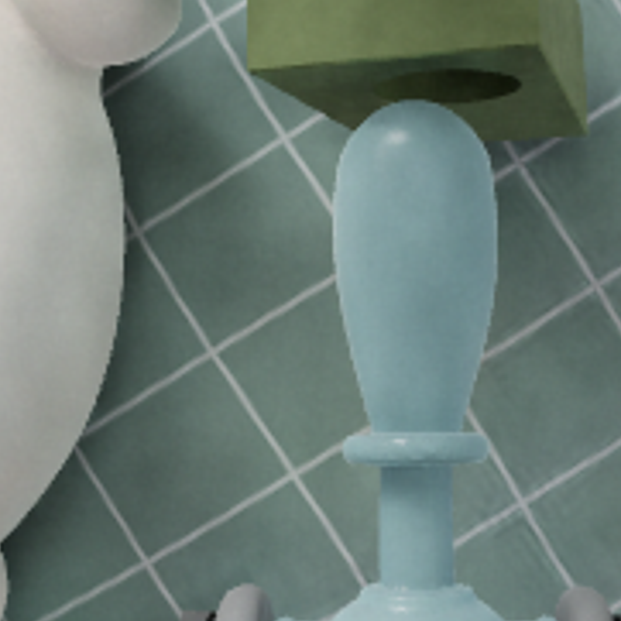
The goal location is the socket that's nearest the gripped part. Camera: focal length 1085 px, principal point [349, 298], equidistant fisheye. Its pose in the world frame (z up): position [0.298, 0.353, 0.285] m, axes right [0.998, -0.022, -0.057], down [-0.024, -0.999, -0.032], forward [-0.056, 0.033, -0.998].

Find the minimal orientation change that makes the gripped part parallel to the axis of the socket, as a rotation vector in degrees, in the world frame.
[6, 0, 1]
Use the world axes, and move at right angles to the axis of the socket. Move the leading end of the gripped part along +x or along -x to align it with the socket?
+x
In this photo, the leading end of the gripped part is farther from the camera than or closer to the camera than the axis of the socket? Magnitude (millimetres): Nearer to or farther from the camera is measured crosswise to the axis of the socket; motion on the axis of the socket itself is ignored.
Hard to tell from this view: somewhere between 15.0 mm closer and 2.0 mm closer. A closer look or another angle would help.
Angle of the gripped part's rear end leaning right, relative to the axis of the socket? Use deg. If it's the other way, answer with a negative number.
-1.2
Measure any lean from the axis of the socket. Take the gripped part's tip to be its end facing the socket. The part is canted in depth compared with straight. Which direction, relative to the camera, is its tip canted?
Away from the camera
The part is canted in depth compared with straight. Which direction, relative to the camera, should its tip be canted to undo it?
Toward the camera
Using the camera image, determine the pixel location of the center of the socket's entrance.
[445, 88]
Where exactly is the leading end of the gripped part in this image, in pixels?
[413, 103]
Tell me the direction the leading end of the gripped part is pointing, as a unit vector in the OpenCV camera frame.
[0.01, -0.99, 0.14]
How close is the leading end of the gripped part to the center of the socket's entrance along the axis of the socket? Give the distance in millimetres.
4.6 mm
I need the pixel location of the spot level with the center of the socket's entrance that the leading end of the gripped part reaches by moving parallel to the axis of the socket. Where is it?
[412, 80]
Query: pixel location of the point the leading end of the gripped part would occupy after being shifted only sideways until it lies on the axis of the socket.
[446, 110]
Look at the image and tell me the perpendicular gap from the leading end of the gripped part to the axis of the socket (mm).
9.7
